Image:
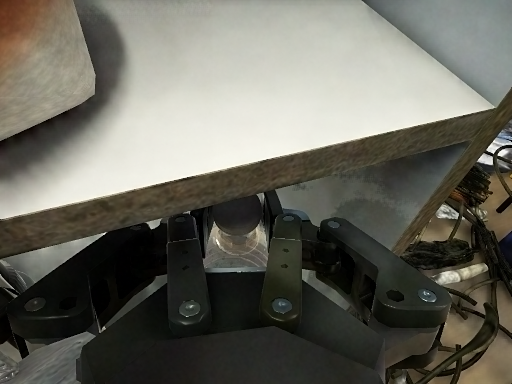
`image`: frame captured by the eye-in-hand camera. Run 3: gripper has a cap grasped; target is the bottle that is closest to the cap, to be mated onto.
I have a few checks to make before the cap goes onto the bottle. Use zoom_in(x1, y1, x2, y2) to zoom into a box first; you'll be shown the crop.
zoom_in(190, 170, 290, 270)
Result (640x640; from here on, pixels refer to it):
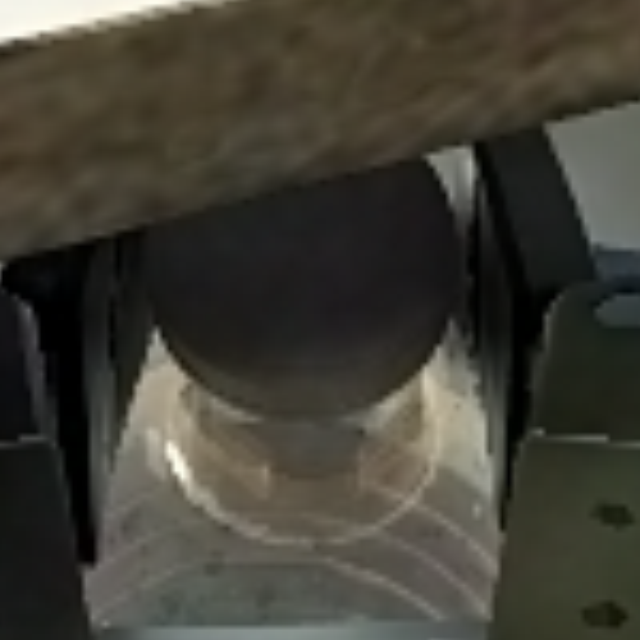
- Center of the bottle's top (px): [309, 368]
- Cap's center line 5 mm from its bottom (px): [301, 256]
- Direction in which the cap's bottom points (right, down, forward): [-0.03, 0.43, 0.90]
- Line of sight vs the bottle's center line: 33.9°
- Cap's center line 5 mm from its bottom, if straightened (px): [306, 243]
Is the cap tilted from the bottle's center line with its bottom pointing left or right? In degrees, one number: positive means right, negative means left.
2.9
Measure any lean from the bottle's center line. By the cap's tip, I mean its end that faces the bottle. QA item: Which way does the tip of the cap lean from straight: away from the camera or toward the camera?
The tip leans 14.0° away from the camera.
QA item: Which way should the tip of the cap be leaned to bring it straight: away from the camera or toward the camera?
The tip should be leaned 14.0° toward the camera.
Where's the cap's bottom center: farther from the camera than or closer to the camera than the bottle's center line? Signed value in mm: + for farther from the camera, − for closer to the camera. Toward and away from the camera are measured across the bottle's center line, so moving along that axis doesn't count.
2.6
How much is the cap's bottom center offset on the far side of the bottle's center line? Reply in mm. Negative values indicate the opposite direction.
2.6
